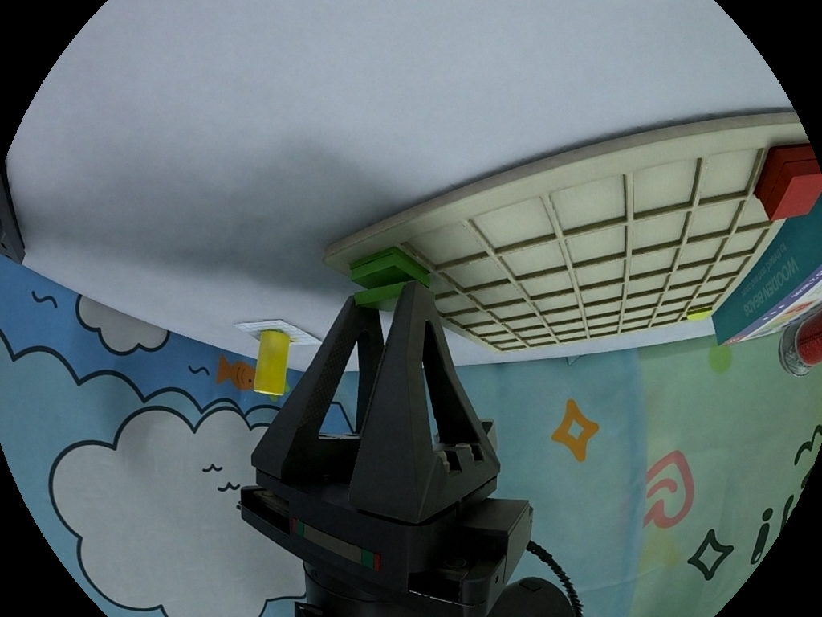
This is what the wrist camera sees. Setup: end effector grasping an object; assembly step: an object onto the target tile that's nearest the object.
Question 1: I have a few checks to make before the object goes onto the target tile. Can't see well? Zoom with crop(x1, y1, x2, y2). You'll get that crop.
crop(270, 200, 450, 380)
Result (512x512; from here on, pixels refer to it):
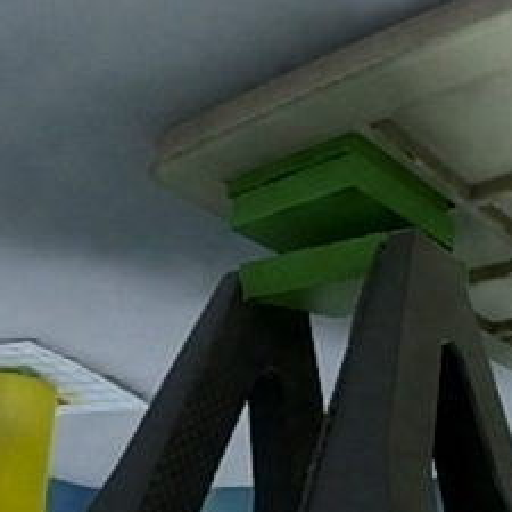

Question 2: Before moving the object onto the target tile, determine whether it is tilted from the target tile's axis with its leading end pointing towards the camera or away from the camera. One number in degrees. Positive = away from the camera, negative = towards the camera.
-10

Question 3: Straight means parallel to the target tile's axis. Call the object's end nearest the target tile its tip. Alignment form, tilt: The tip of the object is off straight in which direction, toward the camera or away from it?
The tip is off straight by 10° toward the camera.

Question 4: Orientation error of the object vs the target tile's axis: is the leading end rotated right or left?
Left

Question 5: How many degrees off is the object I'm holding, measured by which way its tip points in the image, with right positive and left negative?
-7°

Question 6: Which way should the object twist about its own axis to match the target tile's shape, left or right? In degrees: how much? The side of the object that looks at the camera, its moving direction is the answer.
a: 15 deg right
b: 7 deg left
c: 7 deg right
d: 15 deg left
b

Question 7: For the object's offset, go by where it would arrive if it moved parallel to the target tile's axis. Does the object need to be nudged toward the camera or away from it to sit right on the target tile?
Away from it

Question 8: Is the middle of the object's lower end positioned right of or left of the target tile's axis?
Right

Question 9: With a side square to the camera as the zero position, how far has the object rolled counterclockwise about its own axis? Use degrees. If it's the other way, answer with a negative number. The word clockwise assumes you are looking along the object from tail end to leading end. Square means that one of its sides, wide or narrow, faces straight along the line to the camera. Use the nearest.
+32
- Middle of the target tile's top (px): [341, 240]
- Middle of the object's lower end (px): [356, 262]
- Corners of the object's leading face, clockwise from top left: [237, 264], [386, 230], [467, 262], [333, 287]
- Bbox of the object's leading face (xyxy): [237, 230, 467, 287]
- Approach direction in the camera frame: [0.04, -0.94, 0.35]
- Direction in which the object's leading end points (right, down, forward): [-0.07, -0.98, 0.17]
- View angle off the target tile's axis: 65 deg
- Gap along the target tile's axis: 4.3 mm
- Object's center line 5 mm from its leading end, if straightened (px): [354, 294]
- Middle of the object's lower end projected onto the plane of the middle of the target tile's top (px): [358, 236]
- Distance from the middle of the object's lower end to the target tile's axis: 2.9 mm
